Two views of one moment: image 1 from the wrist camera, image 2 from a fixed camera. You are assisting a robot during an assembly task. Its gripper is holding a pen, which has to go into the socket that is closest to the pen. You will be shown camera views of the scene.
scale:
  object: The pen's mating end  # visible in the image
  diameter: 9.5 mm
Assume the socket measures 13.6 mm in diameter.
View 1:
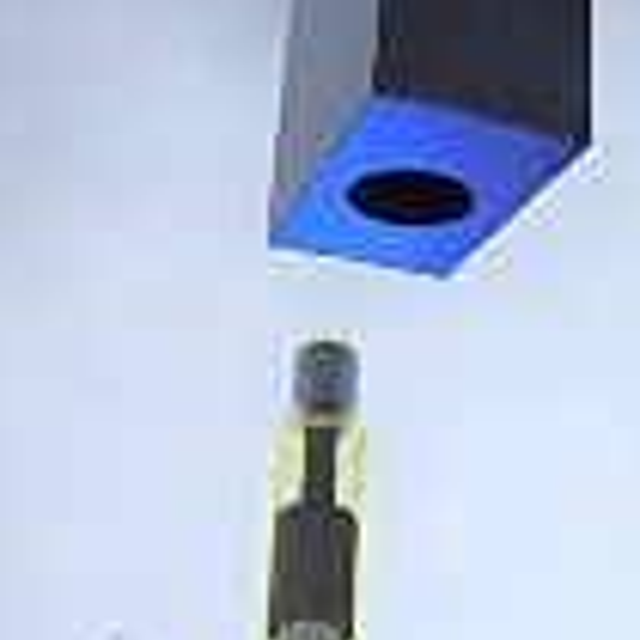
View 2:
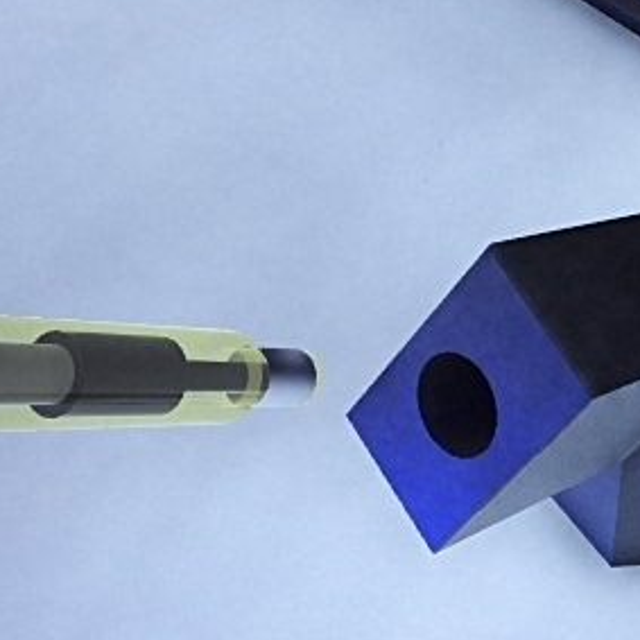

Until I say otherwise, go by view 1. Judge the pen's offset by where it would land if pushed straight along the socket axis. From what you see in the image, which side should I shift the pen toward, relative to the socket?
The right

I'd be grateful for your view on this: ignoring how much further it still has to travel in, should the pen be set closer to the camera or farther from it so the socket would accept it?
farther

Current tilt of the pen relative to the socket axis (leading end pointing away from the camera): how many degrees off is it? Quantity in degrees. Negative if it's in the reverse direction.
18

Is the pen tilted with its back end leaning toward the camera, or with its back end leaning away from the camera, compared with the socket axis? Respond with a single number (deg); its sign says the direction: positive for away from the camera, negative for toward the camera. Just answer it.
-18
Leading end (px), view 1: (327, 349)
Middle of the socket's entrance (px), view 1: (410, 199)
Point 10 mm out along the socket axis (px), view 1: (405, 285)
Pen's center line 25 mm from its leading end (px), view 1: (313, 573)
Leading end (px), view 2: (302, 378)
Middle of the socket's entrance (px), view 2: (456, 405)
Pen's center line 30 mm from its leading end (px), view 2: (63, 374)
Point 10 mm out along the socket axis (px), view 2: (395, 427)
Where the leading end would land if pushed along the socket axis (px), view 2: (429, 342)
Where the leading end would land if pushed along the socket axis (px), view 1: (341, 175)
